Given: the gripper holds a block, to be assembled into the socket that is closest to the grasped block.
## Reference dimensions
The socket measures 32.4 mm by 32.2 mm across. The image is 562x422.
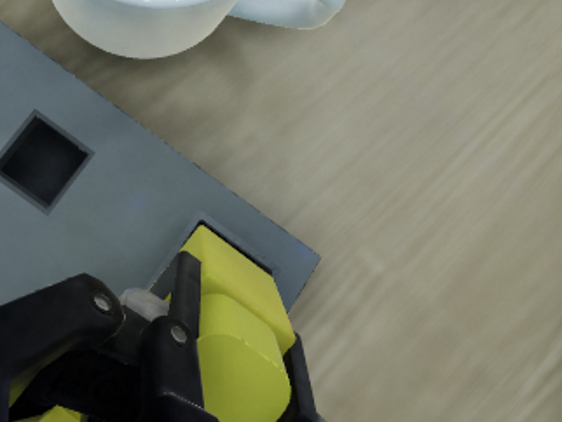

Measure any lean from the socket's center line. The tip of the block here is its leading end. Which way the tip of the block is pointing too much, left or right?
It points too much to the right.
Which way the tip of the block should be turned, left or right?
It should be turned to the left.
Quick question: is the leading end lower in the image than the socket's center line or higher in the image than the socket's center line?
higher
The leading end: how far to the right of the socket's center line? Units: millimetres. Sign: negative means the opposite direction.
-3.0
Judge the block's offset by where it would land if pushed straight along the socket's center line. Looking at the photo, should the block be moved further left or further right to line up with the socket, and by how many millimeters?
Further right, 3.0 mm
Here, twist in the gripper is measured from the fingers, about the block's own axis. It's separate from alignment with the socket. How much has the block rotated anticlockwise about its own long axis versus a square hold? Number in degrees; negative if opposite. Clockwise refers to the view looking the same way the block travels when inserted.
0
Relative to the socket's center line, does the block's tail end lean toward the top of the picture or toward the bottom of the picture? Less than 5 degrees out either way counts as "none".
down
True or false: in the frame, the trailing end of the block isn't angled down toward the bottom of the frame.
False
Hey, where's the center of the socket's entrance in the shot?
(211, 285)
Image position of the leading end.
(208, 288)
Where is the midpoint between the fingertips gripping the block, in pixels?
(222, 314)
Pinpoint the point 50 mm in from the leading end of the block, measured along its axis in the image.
(220, 377)
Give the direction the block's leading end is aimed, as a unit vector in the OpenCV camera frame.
[-0.08, -0.07, 0.99]
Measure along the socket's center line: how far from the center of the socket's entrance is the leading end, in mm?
Unclear from nearly end-on: about 0 to 19 mm. A look from the side would settle it.
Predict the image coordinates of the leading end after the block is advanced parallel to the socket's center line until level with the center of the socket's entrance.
(202, 282)
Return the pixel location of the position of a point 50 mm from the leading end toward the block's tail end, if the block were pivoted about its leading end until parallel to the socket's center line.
(242, 323)
